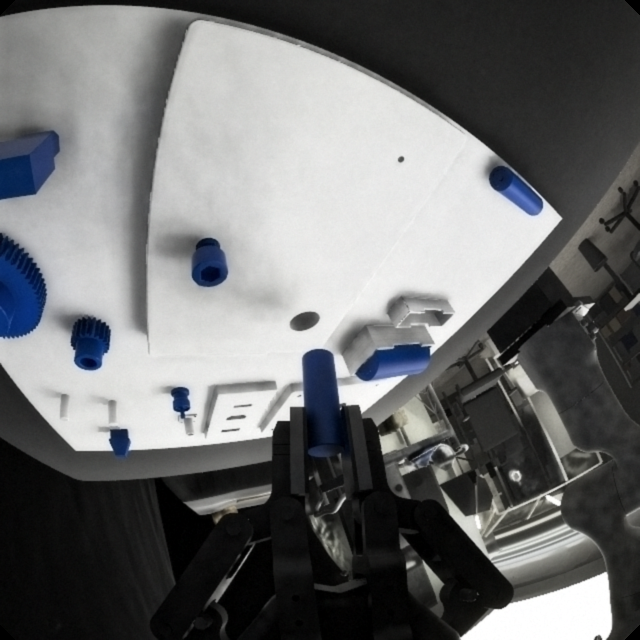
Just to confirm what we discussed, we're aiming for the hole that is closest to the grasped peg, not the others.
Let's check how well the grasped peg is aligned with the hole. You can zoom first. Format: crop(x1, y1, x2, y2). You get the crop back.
crop(220, 290, 450, 520)
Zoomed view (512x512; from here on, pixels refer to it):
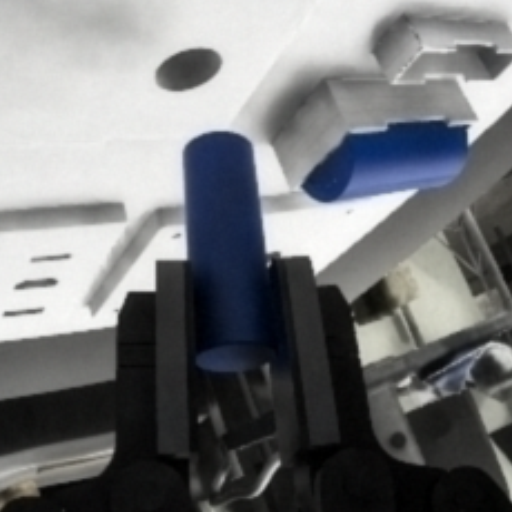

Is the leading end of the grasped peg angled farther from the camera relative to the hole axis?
yes

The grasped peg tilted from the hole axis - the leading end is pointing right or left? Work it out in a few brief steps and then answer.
Leading end at (217,152)
30 mm back along its center line: (227,270)
If it were straight, that would be at (262,273)
The difference has a component of 30.7 px left
At about 4.93 px/mm, that's 30.7 / 4.93 = 6.2 mm
Its back end leans asin(6.2 / 30) = 12° that way, so its leading end points right
Final answer: right
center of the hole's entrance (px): (188,70)
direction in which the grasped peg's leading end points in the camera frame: [-0.07, -0.71, 0.70]
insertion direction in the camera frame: [-0.31, -0.78, 0.54]
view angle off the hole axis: 57°
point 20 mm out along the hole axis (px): (213,140)
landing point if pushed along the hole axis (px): (188,71)
